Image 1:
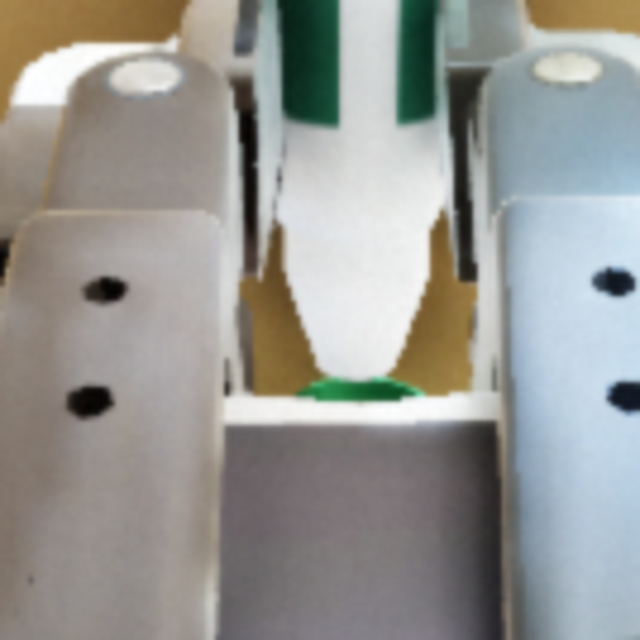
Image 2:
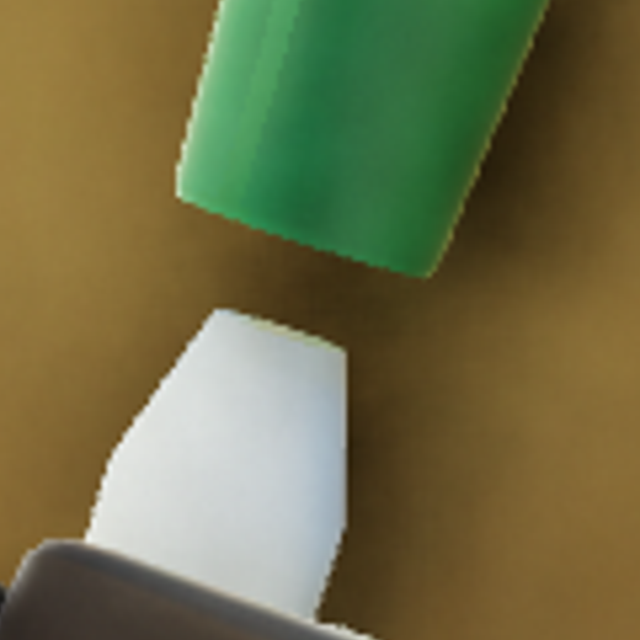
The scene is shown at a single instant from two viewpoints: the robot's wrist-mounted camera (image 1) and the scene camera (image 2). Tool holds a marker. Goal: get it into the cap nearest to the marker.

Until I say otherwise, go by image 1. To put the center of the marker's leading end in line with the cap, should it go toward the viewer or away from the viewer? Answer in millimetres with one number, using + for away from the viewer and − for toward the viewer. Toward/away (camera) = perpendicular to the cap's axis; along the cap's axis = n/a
-0.3
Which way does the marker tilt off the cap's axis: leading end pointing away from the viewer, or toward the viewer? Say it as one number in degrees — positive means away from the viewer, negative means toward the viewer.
-1
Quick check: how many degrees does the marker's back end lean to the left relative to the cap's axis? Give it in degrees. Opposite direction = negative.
0
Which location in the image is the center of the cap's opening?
[360, 412]
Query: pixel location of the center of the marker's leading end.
[356, 361]
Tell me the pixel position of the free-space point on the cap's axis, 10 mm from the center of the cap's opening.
[361, 325]
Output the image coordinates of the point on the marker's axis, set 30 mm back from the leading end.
[358, 84]
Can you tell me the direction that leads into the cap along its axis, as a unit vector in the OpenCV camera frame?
[0.00, 0.95, 0.32]
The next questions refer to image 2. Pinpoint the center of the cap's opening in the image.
[302, 236]
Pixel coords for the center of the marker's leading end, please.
[280, 330]
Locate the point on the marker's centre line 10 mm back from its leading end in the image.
[228, 491]
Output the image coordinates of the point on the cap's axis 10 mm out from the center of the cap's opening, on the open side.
[248, 396]
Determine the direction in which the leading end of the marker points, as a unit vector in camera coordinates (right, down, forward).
[0.30, -0.94, -0.16]
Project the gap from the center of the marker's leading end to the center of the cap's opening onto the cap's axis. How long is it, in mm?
5.7 mm
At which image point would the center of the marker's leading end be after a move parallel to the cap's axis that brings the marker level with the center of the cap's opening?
[311, 238]
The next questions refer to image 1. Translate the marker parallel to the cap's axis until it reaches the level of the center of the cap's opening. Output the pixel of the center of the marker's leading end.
[356, 410]
